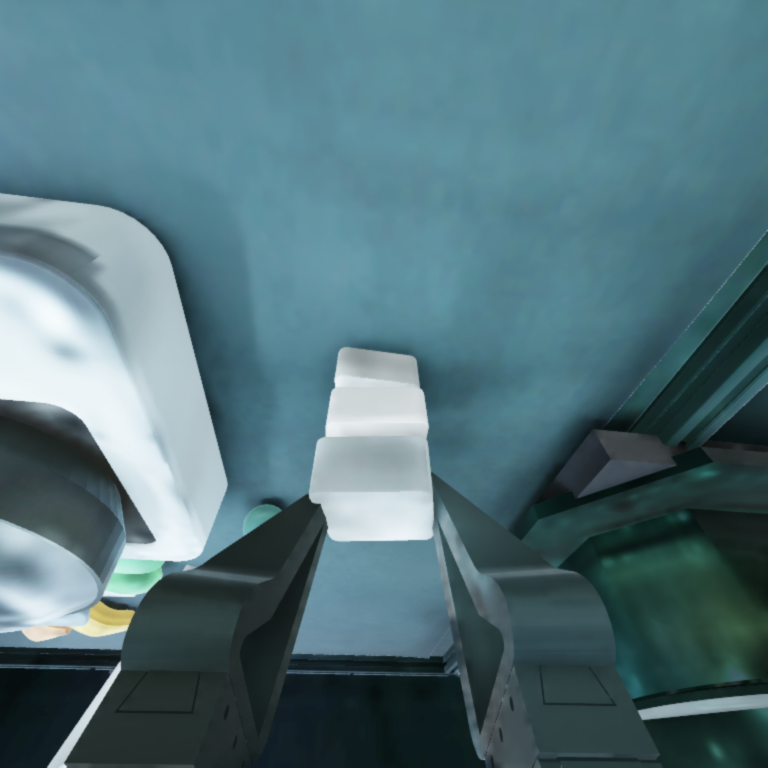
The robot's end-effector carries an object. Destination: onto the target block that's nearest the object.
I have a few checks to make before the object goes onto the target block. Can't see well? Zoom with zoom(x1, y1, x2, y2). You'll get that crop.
zoom(270, 340, 470, 540)
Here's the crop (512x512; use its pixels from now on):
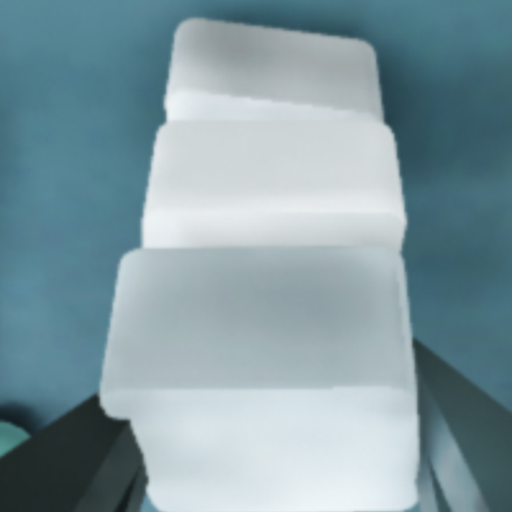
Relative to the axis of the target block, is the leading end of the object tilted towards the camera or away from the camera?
towards
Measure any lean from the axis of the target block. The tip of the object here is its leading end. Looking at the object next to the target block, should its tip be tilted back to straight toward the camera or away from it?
Its tip should be tilted back away from the camera.
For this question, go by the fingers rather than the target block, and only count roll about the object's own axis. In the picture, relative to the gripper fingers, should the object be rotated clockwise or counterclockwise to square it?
It should be rotated clockwise.
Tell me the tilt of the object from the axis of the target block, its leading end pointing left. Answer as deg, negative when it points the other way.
-0.6
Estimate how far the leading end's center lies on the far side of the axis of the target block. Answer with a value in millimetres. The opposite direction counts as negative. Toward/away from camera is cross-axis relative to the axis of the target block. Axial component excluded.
-5.4
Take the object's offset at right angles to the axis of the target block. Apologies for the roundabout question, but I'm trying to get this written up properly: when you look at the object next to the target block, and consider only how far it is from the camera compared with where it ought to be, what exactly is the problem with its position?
It's too close to the camera
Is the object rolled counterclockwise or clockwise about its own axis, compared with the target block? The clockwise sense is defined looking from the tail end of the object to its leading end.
counterclockwise
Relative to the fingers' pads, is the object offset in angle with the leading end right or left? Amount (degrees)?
0.0 degrees
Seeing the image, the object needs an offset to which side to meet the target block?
The left
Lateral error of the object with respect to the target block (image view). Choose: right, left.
Right
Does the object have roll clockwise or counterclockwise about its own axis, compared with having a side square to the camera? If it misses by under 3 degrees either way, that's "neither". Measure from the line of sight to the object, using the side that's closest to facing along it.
counterclockwise
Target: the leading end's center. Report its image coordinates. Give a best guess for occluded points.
(276, 318)
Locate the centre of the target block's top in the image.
(265, 298)
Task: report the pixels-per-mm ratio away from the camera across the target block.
3.9
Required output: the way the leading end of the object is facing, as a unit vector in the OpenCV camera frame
[0.01, -0.72, 0.69]
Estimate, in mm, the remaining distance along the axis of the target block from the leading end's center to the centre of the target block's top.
7.9 mm
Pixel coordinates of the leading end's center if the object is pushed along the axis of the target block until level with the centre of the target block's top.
(276, 277)
